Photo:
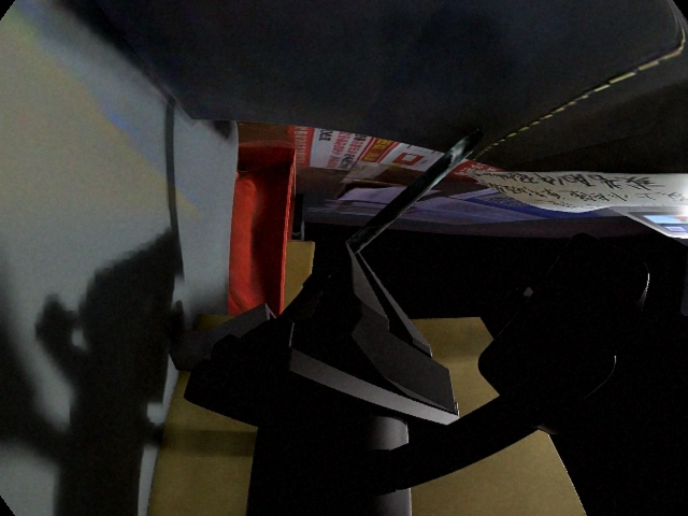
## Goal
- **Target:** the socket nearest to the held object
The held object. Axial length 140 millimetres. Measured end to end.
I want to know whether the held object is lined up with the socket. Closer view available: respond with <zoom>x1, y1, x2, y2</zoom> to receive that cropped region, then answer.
<zoom>230, 240, 340, 350</zoom>
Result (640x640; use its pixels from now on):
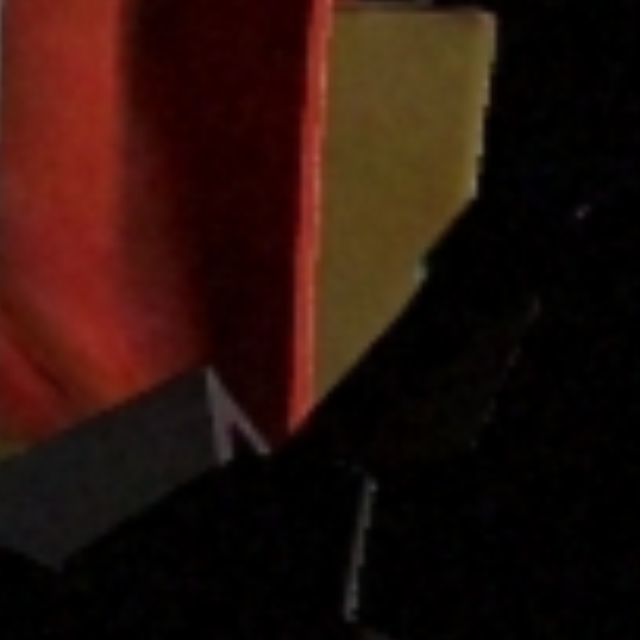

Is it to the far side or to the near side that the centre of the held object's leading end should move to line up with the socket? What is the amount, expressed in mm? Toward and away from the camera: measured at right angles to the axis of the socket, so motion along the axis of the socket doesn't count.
Can't tell exactly from this view: probably between 12.0 mm to the near side and 1.0 mm to the near side. I'd look again from closer, or from another side.

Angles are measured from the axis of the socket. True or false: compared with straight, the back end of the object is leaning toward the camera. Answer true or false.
true

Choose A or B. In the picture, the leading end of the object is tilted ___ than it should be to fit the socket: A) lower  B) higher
A

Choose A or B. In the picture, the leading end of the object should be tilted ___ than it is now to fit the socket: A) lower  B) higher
B

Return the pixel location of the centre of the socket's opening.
(252, 467)

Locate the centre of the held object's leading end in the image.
(436, 283)

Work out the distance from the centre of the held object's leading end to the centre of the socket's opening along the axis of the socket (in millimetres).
25.5 mm

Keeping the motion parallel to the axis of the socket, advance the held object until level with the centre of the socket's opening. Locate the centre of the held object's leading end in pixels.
(231, 386)
